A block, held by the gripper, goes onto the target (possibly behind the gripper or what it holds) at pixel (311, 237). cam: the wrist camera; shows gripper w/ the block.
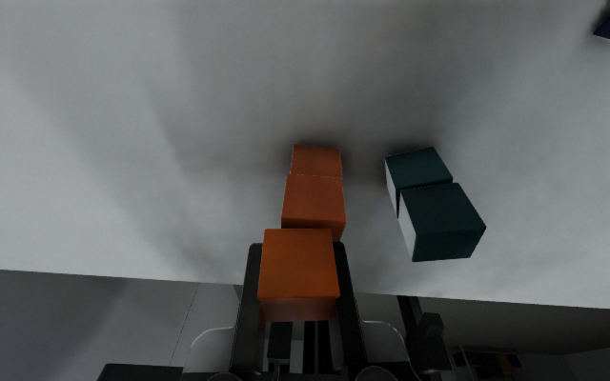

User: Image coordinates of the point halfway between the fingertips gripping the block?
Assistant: (297, 253)
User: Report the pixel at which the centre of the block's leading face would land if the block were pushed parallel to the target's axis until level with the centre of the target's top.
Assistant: (297, 240)
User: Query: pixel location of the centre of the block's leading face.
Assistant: (296, 245)
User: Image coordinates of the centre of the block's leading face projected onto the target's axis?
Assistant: (310, 243)
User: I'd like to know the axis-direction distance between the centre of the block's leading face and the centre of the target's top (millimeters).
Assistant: 3 mm
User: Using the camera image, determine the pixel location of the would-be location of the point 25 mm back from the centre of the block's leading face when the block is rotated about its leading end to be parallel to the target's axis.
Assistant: (292, 309)
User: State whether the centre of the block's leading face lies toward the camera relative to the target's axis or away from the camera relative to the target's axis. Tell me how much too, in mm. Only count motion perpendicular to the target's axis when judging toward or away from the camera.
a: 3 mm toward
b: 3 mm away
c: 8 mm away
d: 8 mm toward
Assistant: b
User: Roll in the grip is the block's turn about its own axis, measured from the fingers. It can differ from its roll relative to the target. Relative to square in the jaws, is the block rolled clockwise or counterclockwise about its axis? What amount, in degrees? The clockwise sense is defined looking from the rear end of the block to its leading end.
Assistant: Clockwise, 0.5°
